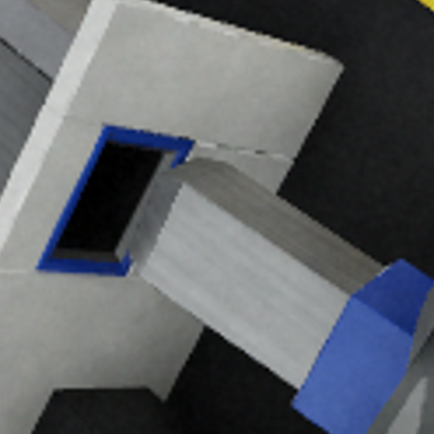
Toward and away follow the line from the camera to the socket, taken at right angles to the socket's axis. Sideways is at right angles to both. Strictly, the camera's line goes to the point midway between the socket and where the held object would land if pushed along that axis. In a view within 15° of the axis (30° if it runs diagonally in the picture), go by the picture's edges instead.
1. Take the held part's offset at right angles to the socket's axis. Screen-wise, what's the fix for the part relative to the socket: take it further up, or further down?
Take it further down on the screen.
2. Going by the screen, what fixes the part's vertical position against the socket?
Bring it lower
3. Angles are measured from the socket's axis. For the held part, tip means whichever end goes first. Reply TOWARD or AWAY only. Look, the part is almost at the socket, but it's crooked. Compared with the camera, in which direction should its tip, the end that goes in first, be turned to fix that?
AWAY
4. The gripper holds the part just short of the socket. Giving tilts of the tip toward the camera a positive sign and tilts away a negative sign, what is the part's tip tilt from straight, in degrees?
+17°
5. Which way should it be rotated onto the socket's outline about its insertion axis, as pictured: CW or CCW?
CW
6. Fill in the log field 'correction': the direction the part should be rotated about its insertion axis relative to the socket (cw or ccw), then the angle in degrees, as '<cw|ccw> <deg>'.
cw 12
